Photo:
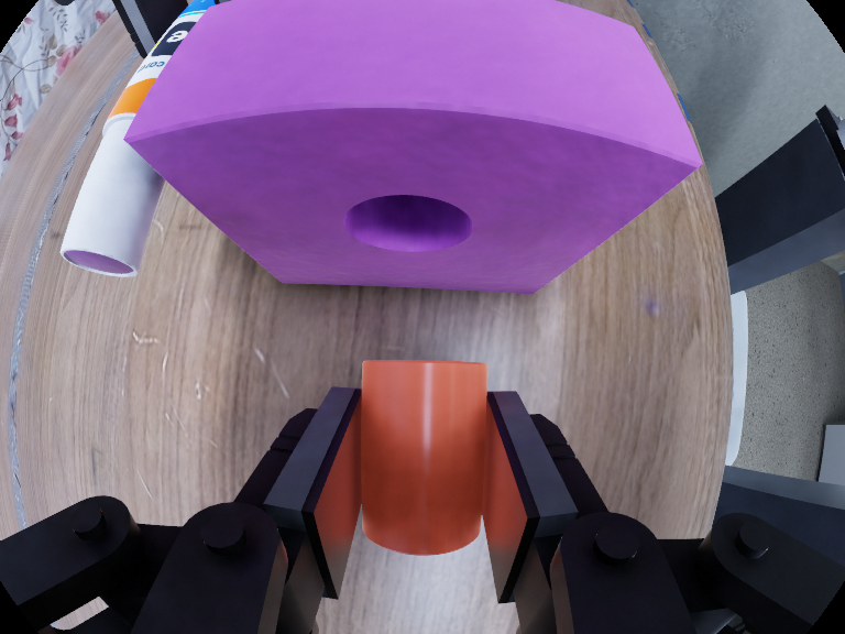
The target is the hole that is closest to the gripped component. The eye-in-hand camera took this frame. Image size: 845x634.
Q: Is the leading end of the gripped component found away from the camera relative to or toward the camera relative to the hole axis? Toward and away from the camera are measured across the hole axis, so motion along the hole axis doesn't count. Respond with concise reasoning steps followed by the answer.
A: Leading end at (424, 363), hole at (408, 228)
Gap along the axis ≈ 30.7 mm
Pushed straight in, it lands at (429, 222)
Its miss has a component of 5.9 px toward the camera
Scale that way ≈ 1.92 px/mm
Offset = 5.9 / 1.92 = 3.1 mm
Answer: toward

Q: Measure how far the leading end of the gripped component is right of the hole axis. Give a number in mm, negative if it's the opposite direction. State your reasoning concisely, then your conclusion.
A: Leading end at (424, 363), hole at (408, 228)
Gap along the axis ≈ 30.7 mm
Pushed straight in, it lands at (429, 222)
Its miss has a component of 21.2 px right
Scale that way ≈ 4.42 px/mm
Offset = 21.2 / 4.42 = 4.8 mm
Answer: 4.8

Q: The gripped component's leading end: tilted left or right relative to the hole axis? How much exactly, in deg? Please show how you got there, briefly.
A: Leading end at (424, 363)
30 mm back along its center line: (421, 505)
If it were straight, that would be at (419, 506)
The difference has a component of 2.5 px right
At about 4.87 px/mm, that's 2.5 / 4.87 = 0.5 mm
Its rear end leans asin(0.5 / 30) = 1° that way, so its leading end points left
Answer: left, 1 degree

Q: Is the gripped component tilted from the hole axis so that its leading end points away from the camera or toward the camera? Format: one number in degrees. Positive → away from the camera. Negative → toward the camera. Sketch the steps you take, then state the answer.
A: Leading end at (424, 363)
30 mm back along its center line: (421, 505)
If it were straight, that would be at (419, 506)
The difference has a component of 0.9 px away from the camera
At about 1.65 px/mm, that's 0.9 / 1.65 = 0.5 mm
Its rear end leans asin(0.5 / 30) = 1° that way, so its leading end points toward the camera
Answer: -1
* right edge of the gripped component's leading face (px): (485, 363)
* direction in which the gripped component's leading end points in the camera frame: [0.02, -0.99, 0.17]
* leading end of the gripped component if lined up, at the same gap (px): (401, 362)
